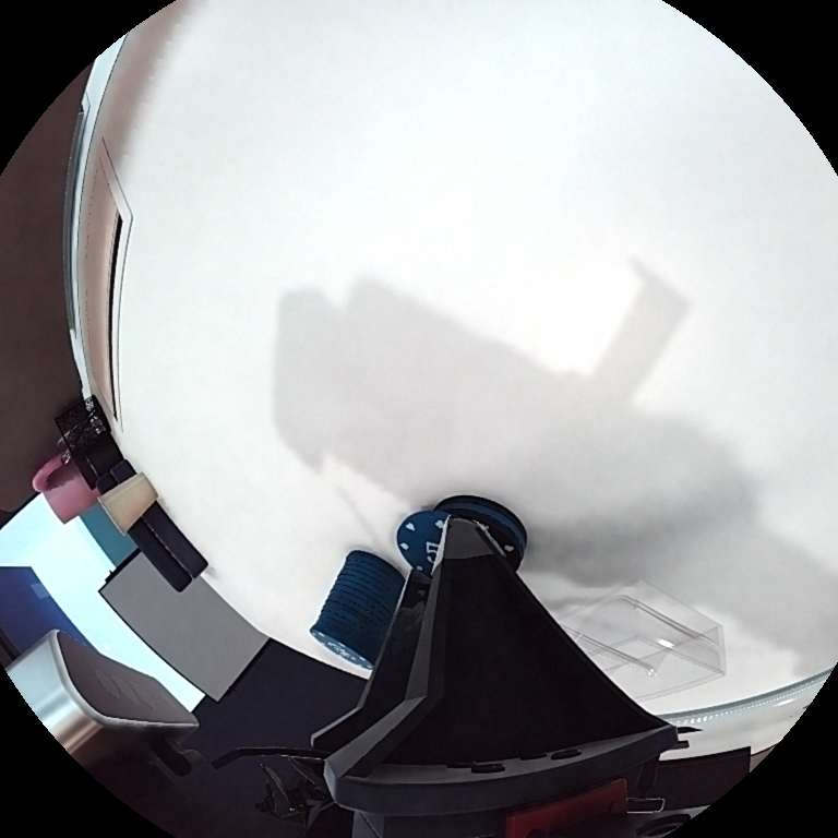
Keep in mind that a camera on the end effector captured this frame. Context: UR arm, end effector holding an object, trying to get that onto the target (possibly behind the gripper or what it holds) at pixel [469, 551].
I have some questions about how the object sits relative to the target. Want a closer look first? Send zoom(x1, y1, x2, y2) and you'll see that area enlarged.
zoom(340, 380, 600, 640)
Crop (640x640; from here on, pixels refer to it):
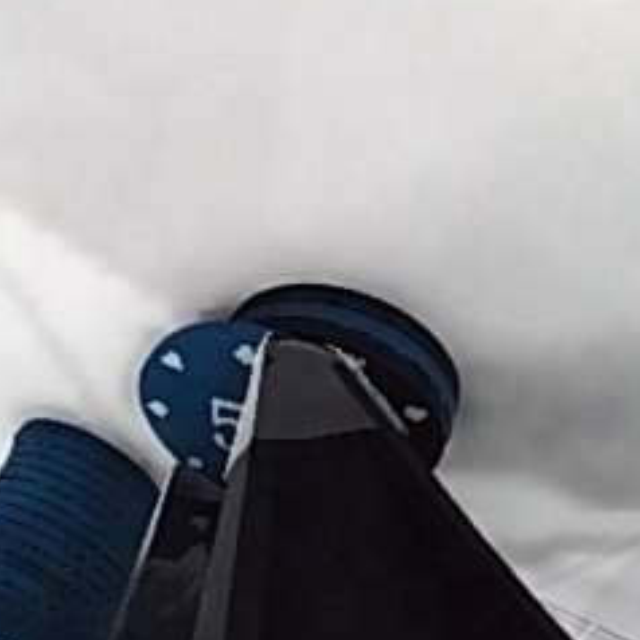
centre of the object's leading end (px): (264, 419)
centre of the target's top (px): (317, 421)
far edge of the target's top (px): (287, 479)
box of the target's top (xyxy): [199, 332, 443, 494]
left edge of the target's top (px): (199, 370)
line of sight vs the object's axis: 53°
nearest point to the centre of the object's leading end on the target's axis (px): (308, 442)
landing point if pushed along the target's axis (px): (274, 399)
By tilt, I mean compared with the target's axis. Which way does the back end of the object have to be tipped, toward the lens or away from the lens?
Away from the lens
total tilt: 4°
